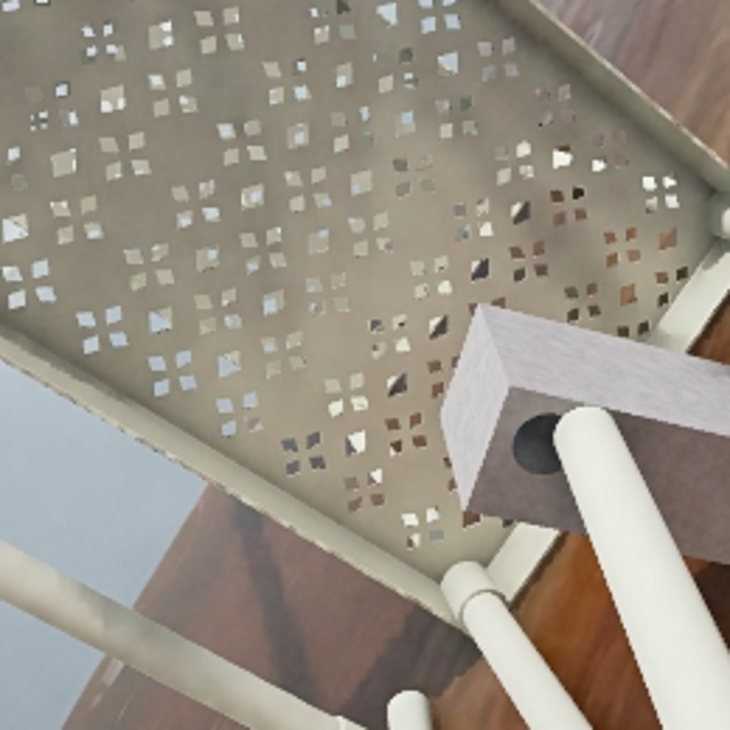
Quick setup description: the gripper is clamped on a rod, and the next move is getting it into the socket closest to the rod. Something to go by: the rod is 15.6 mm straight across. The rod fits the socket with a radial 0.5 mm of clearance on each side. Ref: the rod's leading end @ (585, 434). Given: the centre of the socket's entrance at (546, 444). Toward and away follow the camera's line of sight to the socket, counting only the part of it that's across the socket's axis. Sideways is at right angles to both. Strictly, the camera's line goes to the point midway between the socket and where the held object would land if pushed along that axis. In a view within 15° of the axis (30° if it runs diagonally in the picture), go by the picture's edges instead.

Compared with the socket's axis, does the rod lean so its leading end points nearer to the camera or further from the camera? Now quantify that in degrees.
1.0° further

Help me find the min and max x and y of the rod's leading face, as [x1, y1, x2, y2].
[553, 405, 616, 463]

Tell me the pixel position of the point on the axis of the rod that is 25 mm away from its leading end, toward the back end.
(608, 486)

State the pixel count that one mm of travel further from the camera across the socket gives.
3.6

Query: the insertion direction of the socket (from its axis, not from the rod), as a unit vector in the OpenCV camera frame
[-0.19, -0.33, 0.93]

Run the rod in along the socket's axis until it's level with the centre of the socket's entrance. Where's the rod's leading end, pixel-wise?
(585, 434)

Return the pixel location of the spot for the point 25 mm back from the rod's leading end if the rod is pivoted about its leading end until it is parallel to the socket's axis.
(610, 487)

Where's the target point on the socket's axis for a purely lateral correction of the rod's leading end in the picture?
(546, 444)
